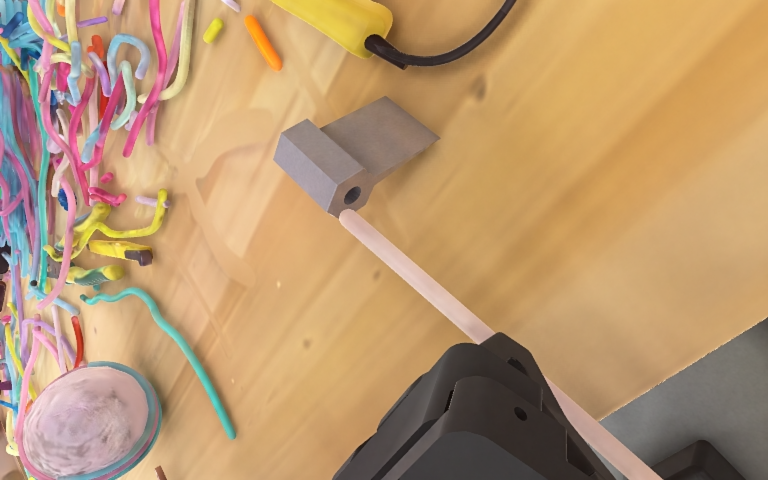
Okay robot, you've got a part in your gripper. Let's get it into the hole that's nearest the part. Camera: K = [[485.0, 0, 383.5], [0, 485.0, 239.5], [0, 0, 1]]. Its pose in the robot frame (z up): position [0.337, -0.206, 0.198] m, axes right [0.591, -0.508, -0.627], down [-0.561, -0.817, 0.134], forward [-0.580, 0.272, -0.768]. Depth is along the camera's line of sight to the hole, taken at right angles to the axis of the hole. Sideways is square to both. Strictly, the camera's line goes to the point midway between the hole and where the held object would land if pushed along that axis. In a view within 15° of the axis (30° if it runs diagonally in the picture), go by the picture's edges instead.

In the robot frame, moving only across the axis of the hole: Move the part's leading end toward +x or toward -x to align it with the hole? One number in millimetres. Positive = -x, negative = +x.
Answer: -4.9

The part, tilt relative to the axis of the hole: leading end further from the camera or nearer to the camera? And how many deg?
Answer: 11° nearer

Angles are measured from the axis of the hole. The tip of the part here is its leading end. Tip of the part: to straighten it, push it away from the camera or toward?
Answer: Away

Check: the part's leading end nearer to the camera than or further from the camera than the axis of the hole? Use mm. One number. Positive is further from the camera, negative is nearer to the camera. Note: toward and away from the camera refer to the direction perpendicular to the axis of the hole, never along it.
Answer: -3.6

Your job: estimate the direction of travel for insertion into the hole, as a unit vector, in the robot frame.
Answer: [-0.29, 0.96, 0.00]

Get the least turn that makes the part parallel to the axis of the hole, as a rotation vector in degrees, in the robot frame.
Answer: [-10, -3, 4]

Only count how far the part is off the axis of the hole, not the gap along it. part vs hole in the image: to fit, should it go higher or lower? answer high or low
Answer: high

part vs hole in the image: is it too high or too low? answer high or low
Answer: low

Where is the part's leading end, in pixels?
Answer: (342,212)

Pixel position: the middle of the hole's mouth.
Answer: (352,195)

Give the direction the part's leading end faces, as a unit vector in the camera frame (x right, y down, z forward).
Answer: [-0.73, -0.64, 0.25]

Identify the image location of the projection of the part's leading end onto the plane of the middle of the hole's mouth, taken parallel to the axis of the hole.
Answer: (335,206)

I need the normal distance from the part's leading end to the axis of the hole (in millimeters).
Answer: 9.0
